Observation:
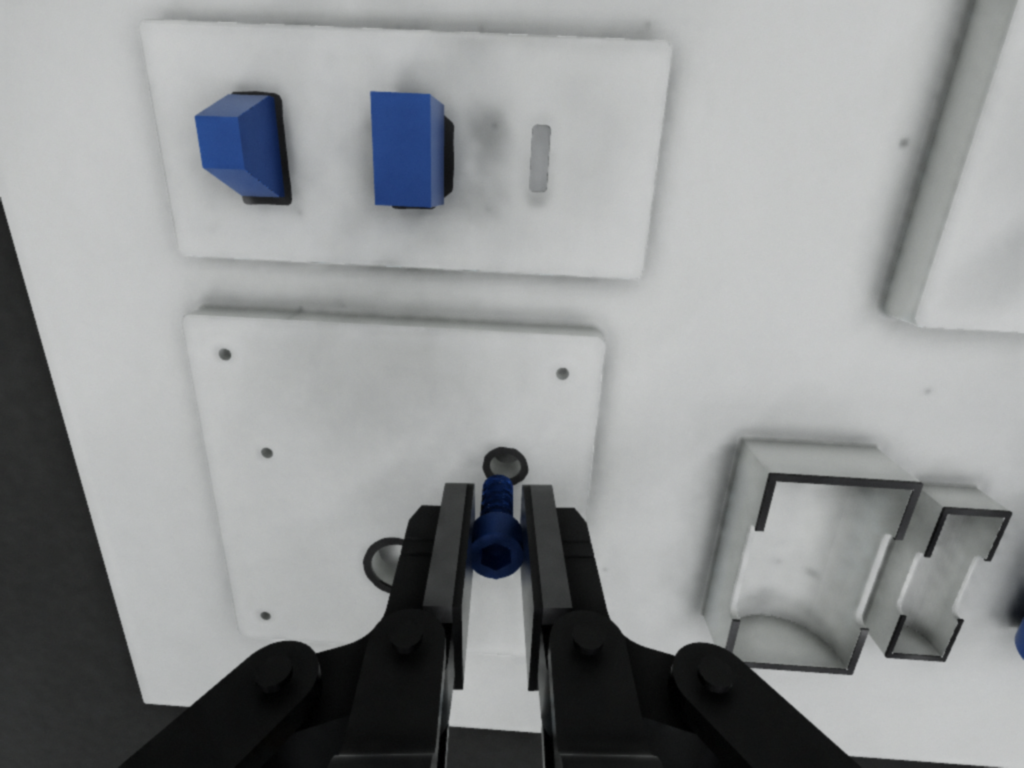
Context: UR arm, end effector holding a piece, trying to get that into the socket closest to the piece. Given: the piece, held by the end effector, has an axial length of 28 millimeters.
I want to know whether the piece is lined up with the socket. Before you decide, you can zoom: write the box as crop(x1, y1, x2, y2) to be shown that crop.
crop(440, 440, 600, 600)
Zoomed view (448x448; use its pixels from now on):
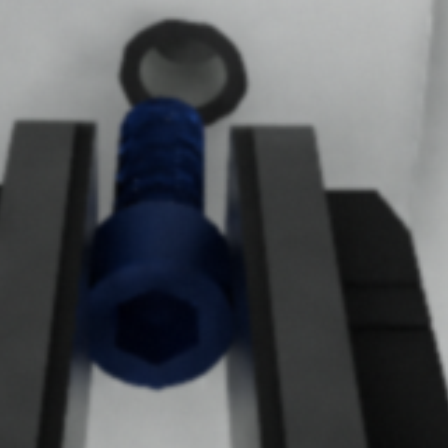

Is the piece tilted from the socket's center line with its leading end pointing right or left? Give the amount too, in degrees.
Left, 4°

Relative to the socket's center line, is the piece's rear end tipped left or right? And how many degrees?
Right, 4°

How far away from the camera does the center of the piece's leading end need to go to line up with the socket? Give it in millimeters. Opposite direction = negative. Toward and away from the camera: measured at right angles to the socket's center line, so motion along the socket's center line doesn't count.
-1.7

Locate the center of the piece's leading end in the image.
[162, 129]

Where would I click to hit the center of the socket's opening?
[182, 75]

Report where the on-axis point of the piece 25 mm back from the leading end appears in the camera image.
[159, 300]

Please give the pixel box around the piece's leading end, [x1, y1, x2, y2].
[119, 92, 204, 165]

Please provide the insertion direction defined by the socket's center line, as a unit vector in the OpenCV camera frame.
[0.04, -0.36, 0.93]

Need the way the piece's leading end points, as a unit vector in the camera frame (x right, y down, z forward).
[-0.02, -0.38, 0.93]

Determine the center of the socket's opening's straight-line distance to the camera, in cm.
15.2 cm

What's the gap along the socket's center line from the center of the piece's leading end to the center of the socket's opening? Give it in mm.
7.7 mm

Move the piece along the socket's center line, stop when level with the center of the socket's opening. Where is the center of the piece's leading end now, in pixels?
[167, 89]

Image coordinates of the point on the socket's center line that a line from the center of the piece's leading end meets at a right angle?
[178, 115]

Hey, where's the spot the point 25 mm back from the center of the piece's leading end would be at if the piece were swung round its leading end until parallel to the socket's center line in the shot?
[141, 294]

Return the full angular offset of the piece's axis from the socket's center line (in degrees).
4°
